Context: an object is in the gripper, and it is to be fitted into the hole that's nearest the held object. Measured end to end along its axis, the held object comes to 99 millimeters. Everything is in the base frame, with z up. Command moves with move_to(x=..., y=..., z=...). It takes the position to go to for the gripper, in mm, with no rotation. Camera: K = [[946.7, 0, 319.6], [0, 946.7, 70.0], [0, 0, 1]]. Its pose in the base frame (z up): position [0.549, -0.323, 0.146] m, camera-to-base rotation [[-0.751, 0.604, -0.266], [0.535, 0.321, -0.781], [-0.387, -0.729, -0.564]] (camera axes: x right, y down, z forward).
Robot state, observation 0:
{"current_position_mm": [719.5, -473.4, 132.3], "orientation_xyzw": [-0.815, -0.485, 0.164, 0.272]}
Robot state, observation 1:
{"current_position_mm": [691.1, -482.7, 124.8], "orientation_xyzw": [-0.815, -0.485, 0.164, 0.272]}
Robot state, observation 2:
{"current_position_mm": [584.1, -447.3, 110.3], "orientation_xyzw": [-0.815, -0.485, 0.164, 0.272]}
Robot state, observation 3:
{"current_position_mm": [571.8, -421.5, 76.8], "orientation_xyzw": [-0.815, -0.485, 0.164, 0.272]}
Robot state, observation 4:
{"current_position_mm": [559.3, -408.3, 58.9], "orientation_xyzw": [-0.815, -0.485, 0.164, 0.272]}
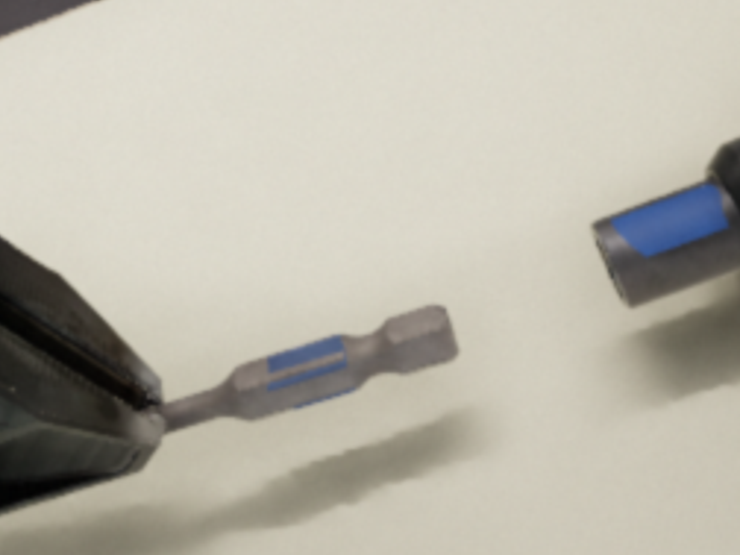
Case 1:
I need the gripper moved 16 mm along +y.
move_to(x=559.3, y=-392.3, z=58.9)
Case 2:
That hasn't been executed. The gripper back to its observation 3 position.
move_to(x=571.8, y=-421.5, z=76.8)
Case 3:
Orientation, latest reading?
[-0.815, -0.485, 0.164, 0.272]
